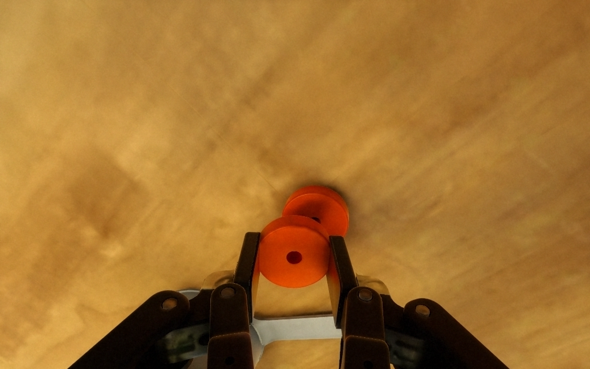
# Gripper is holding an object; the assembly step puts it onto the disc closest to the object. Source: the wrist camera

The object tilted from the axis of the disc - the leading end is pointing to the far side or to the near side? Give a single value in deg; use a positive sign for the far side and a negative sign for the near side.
+2

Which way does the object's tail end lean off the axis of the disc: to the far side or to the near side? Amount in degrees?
2° to the near side

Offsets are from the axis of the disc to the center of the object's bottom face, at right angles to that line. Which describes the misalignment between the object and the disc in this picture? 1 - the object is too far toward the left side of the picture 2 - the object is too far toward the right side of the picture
1

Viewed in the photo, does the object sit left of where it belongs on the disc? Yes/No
Yes

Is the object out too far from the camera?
Yes

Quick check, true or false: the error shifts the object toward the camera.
False

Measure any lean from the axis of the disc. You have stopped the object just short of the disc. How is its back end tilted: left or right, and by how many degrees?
Right, 10°

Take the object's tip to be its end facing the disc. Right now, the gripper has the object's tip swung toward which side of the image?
Left
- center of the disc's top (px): (314, 223)
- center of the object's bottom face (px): (294, 246)
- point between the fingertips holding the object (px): (294, 249)
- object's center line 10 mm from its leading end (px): (294, 258)
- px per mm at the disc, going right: 1.9
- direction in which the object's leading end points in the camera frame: [-0.01, -0.42, 0.91]
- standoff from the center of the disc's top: 19 mm
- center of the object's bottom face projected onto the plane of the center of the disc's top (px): (299, 225)
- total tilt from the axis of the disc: 10°
